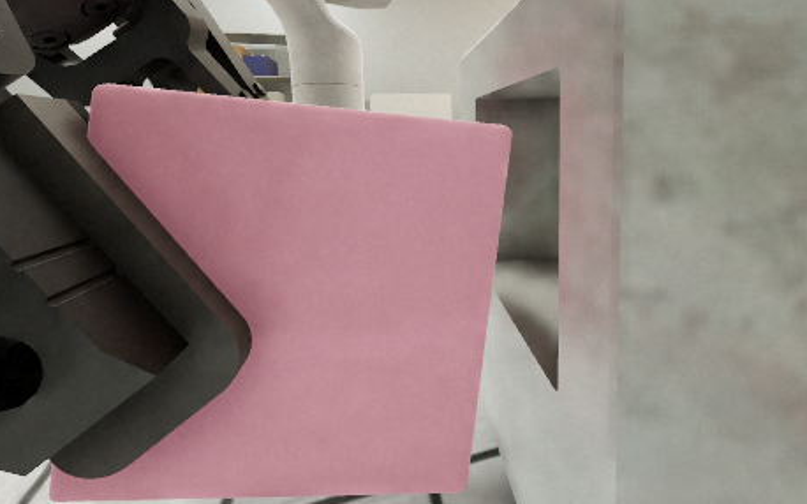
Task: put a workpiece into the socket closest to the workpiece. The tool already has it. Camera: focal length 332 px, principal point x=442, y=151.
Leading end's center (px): x=459, y=252
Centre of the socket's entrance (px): x=504, y=200
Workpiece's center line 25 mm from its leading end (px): x=336, y=241
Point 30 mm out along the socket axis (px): x=373, y=208
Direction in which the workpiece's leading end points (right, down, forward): [0.99, 0.12, 0.12]
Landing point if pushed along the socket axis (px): x=516, y=247
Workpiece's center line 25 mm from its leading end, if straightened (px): x=335, y=262

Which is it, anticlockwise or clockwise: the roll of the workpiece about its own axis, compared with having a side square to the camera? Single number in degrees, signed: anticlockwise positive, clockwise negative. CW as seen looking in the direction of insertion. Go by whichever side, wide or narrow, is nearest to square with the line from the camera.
-18

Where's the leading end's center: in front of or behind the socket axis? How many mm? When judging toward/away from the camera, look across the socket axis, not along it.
In front, 5.2 mm

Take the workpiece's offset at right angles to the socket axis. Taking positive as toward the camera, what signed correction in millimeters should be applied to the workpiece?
-5.2 mm

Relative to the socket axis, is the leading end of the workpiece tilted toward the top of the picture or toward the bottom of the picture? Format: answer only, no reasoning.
Down

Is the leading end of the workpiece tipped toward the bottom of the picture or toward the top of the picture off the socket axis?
Down

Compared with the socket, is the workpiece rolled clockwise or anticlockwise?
Anticlockwise
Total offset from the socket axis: 11.6 mm
